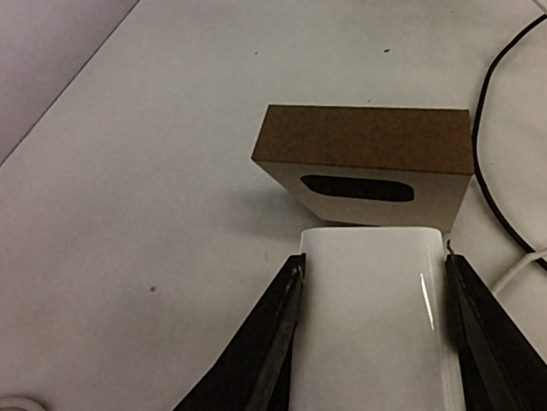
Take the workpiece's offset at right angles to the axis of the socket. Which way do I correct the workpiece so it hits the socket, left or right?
left
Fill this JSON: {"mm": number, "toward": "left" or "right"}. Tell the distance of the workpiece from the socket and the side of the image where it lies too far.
{"mm": 6.5, "toward": "right"}
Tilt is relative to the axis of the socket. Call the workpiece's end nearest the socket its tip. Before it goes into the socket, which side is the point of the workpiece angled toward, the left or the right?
It's angled toward the left.
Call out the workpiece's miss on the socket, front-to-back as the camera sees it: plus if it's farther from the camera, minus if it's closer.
-12.8 mm
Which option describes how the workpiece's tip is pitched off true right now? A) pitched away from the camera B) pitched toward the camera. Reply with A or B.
A
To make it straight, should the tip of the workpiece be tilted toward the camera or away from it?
The tip should be tilted 3° toward the camera.
